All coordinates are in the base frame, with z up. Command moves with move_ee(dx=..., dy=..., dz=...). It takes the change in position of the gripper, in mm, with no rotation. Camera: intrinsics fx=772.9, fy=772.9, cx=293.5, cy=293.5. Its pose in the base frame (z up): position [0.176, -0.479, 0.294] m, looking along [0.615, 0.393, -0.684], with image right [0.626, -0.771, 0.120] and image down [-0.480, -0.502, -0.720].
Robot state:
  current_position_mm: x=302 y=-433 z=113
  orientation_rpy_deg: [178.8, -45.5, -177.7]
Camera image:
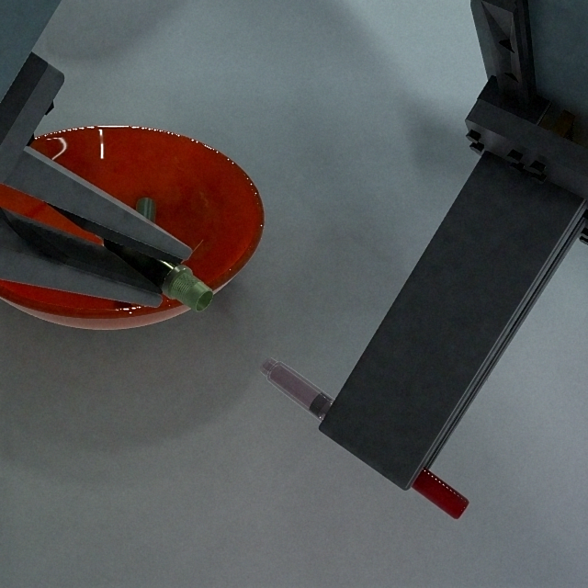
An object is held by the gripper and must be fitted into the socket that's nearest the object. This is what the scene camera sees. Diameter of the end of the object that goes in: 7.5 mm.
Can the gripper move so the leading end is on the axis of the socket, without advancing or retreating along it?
move_ee(dx=-1, dy=0, dz=9)

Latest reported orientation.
[178.8, -45.5, -177.7]

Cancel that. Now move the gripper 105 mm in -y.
move_ee(dx=0, dy=-105, dz=0)
